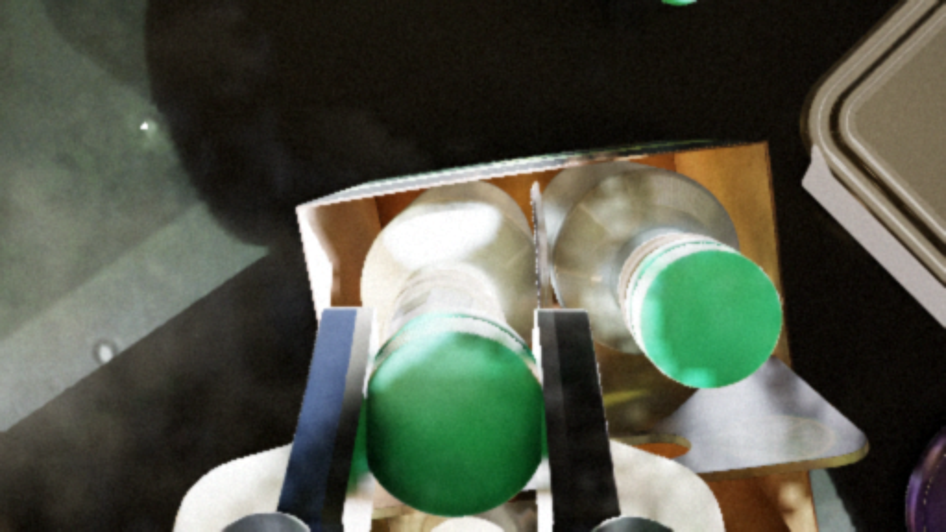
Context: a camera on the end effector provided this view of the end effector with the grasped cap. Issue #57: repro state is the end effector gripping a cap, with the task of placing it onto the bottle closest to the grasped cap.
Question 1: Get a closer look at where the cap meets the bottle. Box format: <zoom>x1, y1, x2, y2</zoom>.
<zoom>340, 200, 660, 520</zoom>
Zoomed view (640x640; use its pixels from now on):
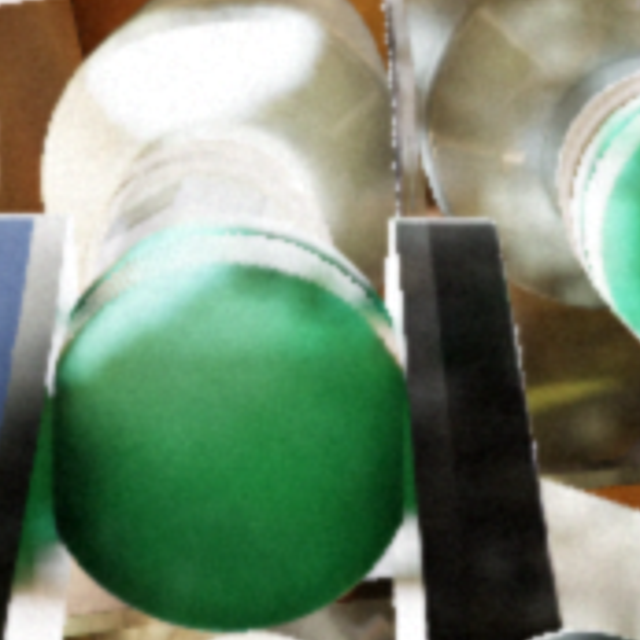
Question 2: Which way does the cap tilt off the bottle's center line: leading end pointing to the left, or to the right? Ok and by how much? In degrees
left, 2°
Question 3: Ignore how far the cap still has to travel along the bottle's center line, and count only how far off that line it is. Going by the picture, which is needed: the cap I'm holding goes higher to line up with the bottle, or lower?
lower
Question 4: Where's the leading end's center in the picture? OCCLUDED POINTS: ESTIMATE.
(231, 378)
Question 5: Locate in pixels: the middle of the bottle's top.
(196, 313)
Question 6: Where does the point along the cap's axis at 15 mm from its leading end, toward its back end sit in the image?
(227, 443)
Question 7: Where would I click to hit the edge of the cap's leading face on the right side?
(400, 378)
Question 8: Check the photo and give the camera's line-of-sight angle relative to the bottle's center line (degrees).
15°
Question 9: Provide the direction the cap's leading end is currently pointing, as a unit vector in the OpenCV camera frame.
[0.00, -0.15, 0.99]
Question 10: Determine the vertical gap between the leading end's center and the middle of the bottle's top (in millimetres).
28.3 mm
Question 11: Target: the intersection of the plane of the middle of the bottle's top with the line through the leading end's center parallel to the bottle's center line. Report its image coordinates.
(245, 285)
